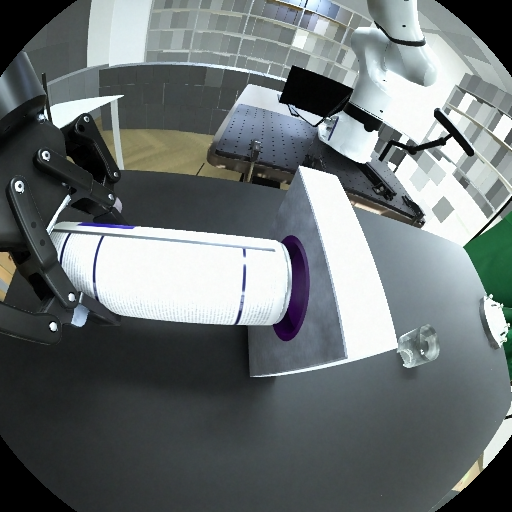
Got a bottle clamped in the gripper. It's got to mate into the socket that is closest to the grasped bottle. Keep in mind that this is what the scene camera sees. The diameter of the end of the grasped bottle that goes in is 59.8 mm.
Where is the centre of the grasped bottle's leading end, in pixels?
(275, 282)
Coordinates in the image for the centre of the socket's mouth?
(284, 288)
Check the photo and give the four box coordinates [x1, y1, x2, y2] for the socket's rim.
[270, 241, 306, 335]
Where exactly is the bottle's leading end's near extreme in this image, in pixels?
(292, 283)
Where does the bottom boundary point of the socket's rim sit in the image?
(281, 334)
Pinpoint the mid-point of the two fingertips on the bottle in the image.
(124, 282)
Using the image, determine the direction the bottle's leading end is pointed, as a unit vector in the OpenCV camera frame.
[0.96, 0.09, 0.25]
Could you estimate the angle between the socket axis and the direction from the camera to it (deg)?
69°
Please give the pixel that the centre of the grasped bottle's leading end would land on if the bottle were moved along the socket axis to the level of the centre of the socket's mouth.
(279, 283)
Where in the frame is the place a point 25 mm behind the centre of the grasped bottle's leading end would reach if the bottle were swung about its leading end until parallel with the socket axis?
(241, 280)
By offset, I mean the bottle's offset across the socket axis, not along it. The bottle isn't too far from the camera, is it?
Yes, it is.
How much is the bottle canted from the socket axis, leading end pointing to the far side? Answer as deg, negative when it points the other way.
+1
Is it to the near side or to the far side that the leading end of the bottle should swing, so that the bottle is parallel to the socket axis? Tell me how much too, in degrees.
near side, 1°
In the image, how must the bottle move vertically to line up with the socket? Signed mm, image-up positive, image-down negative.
-3.2 mm
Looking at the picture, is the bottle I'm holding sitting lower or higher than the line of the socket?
higher
